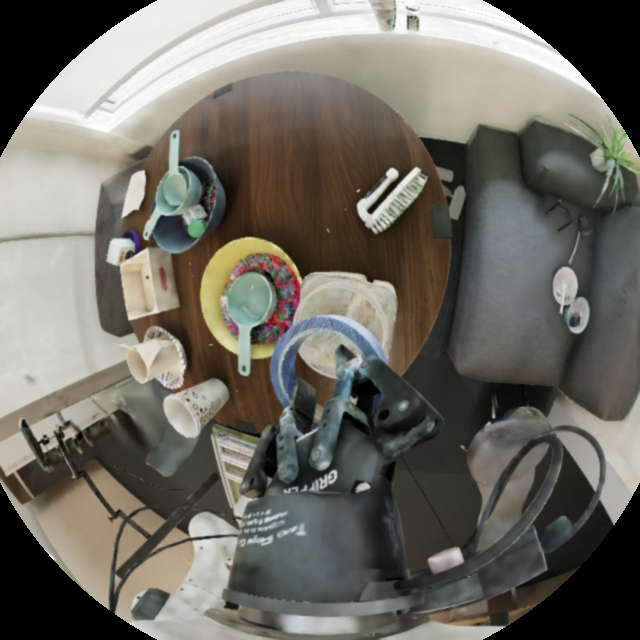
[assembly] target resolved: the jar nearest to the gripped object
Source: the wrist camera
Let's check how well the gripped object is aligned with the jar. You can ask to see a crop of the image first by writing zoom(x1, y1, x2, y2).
zoom(230, 240, 490, 500)
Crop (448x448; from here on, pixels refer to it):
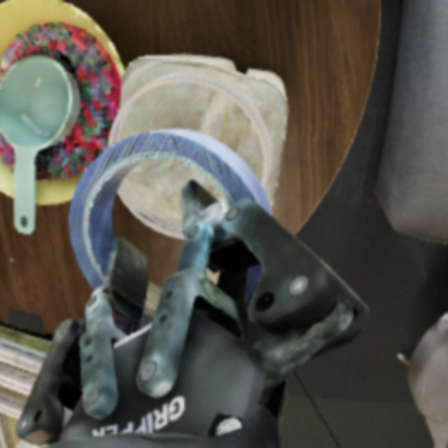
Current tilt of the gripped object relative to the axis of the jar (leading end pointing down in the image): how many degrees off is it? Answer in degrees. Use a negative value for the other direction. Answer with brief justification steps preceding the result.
Leading end at (176, 224)
20 mm back along its center line: (162, 236)
If it were straight, that would be at (166, 241)
The difference has a component of 4.3 px up in the image
At about 1.9 px/mm, that's 4.3 / 1.9 = 2.3 mm
Its back end leans asin(2.3 / 20) = 7° that way, so its leading end points down in the image
Final answer: 7
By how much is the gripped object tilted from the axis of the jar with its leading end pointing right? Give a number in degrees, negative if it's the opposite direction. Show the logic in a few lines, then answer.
Leading end at (176, 224)
20 mm back along its center line: (162, 236)
If it were straight, that would be at (166, 241)
The difference has a component of 4.2 px left
At about 2.07 px/mm, that's 4.2 / 2.07 = 2.0 mm
Its back end leans asin(2.0 / 20) = 6° that way, so its leading end points right
Final answer: 6
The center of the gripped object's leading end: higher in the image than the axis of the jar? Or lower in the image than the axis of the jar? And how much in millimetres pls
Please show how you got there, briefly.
Leading end at (176, 224), jar at (184, 162)
Gap along the axis ≈ 12.9 mm
Pushed straight on, it lands at (182, 215)
Its miss has a component of 53.1 px down in the image
Scale that way ≈ 1.79 px/mm
Offset = 53.1 / 1.79 = 29.7 mm
Final answer: lower, 29.7 mm
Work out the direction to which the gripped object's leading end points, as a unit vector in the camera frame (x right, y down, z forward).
[0.37, -0.08, 0.92]
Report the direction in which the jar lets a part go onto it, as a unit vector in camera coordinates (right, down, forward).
[0.28, -0.20, 0.94]
